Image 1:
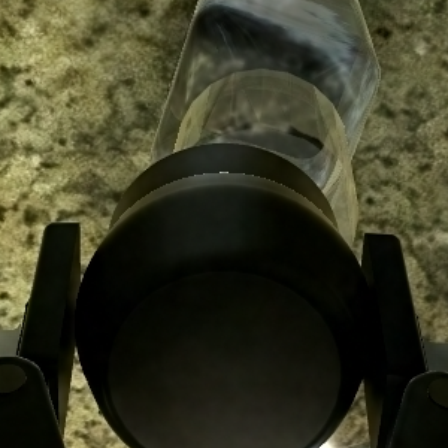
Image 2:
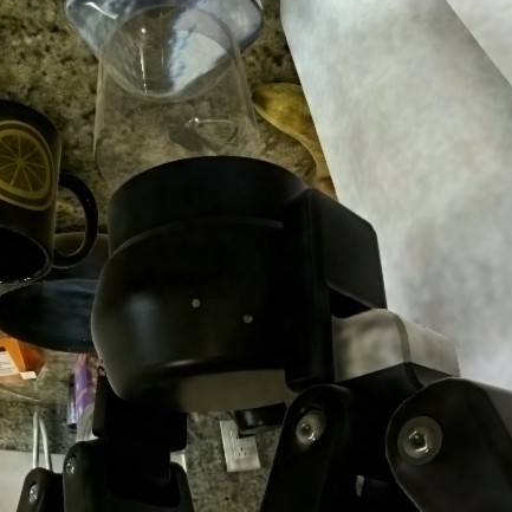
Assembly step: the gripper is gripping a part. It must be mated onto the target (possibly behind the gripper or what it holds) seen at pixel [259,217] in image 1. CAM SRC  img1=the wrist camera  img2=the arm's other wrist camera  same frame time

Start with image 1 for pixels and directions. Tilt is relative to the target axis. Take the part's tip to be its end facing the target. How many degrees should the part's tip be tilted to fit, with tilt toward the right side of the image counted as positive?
3°
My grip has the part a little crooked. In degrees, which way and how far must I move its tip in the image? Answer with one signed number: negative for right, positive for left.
-3°
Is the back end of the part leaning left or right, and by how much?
Right, 3°
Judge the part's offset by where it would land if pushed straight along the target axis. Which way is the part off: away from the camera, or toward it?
toward
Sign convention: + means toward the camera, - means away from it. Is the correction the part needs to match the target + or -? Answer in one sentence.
The correction is -.
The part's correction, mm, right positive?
7.1 mm
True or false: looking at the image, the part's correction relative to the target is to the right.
True
